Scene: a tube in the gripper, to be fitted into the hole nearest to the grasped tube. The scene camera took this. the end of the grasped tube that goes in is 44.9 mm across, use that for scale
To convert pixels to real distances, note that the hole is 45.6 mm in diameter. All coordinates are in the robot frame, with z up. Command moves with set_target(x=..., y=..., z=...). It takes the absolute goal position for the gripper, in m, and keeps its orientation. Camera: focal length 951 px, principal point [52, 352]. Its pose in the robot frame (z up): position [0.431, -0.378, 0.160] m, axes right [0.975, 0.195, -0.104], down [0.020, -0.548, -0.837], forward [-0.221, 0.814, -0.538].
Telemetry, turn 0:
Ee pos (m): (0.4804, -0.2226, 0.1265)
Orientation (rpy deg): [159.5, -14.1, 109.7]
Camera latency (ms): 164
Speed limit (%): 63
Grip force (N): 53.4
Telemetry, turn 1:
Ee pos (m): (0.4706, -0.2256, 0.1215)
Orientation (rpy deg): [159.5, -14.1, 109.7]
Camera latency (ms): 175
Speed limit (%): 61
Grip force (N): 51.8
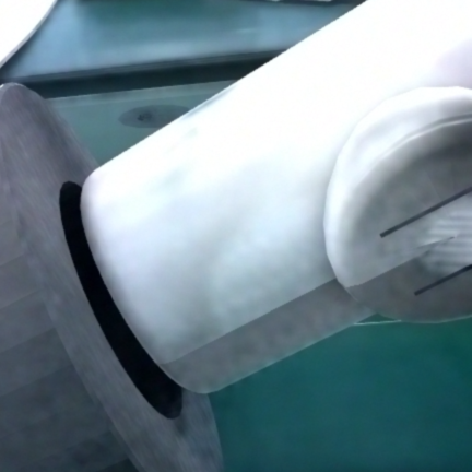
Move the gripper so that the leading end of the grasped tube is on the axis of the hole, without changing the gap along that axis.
set_target(x=0.4704, y=-0.2310, z=0.1236)
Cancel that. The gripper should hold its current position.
set_target(x=0.4706, y=-0.2256, z=0.1215)
